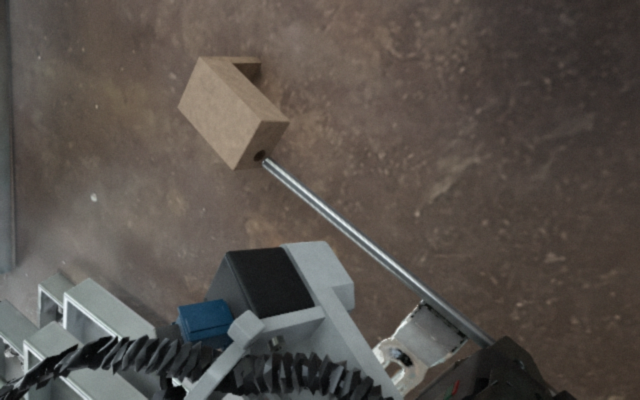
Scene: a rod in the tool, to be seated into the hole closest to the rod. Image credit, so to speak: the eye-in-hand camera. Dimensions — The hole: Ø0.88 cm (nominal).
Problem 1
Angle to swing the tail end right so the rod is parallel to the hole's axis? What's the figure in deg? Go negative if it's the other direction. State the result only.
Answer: -7
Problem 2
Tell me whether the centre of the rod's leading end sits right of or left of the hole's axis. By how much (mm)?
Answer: right, 0.5 mm
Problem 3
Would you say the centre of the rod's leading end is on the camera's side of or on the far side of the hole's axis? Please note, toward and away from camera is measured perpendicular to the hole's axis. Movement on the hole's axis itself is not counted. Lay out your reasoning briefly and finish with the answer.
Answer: Leading end at [265, 160], hole at [259, 155]
Gap along the axis ≈ 3.1 mm
Pushed straight in, it lands at [262, 157]
Its miss has a component of 2.6 px away from the camera
Scale that way ≈ 0.84 px/mm
Offset = 2.6 / 0.84 = 3.1 mm
Answer: far side
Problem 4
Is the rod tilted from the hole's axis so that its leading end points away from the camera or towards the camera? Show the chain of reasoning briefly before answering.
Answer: If it were straight, the rod would be seen about 62° from end-on
It's seen about 66° from end-on
Its tail end leans 66 - 62 = 4° away from the camera, so its leading end points towards the camera
Answer: towards
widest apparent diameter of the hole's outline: 15 px
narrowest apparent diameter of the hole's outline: 7 px
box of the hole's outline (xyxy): [253, 149, 265, 161]
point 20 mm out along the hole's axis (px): [281, 179]
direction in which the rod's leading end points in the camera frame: [-0.75, -0.61, 0.24]
